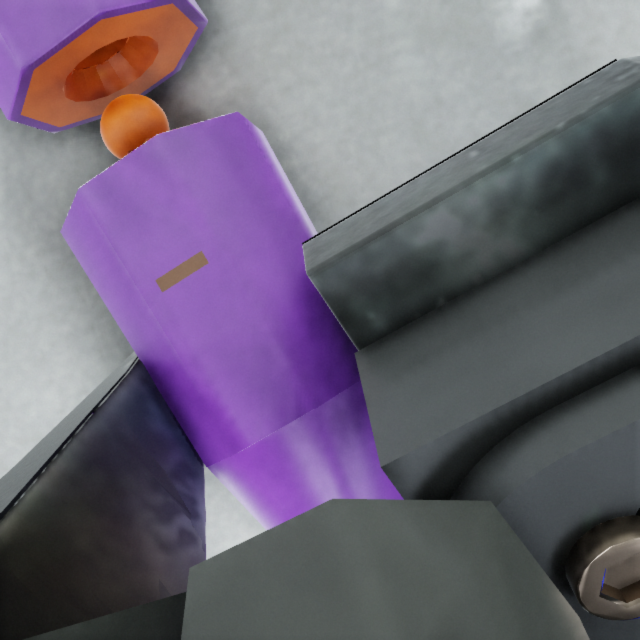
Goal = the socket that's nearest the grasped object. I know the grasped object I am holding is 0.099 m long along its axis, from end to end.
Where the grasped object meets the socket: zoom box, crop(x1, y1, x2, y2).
crop(0, 0, 330, 330)
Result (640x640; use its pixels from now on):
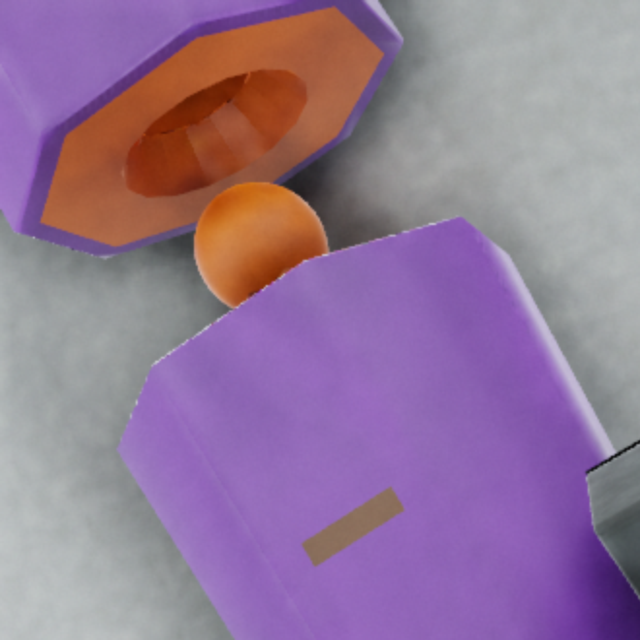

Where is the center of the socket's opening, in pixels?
[216, 134]

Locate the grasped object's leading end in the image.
[230, 195]

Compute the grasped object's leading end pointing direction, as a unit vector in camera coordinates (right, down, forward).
[-0.50, -0.86, 0.05]

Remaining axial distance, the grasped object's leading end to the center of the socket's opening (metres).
0.005 m

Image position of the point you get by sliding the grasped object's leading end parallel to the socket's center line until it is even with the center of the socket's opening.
[199, 145]

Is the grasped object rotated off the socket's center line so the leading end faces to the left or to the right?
Right

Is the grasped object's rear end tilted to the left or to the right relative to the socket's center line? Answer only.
Left

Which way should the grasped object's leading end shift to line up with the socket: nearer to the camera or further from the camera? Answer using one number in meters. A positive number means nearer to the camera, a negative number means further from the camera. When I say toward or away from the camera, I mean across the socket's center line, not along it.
0.000

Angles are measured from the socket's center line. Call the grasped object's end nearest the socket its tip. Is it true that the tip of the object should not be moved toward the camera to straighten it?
No
